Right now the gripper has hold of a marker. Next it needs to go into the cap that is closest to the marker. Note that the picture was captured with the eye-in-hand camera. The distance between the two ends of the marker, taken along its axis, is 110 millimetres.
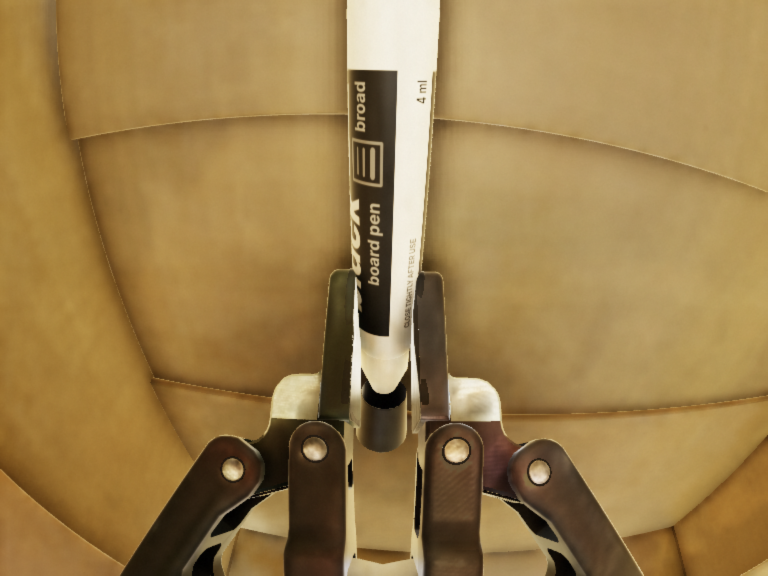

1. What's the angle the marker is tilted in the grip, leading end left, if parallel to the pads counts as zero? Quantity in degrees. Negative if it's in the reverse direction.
+1

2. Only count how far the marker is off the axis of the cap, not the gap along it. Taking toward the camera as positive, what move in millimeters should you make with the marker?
1.9 mm

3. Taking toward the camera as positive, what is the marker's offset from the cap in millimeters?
-1.9 mm

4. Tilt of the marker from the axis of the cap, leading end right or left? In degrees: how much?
Right, 1 deg

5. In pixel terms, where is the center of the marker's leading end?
(383, 384)

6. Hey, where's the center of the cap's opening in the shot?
(383, 392)

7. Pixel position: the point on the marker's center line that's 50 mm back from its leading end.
(387, 247)

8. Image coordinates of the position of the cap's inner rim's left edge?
(361, 390)

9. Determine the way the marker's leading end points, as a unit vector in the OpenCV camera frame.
[-0.02, 0.83, 0.56]

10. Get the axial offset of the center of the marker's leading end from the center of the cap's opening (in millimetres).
1.7 mm

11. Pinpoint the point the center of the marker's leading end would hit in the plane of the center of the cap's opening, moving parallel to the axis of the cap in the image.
(383, 388)

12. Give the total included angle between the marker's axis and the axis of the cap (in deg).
1 deg

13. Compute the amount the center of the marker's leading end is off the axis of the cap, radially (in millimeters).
1.9 mm
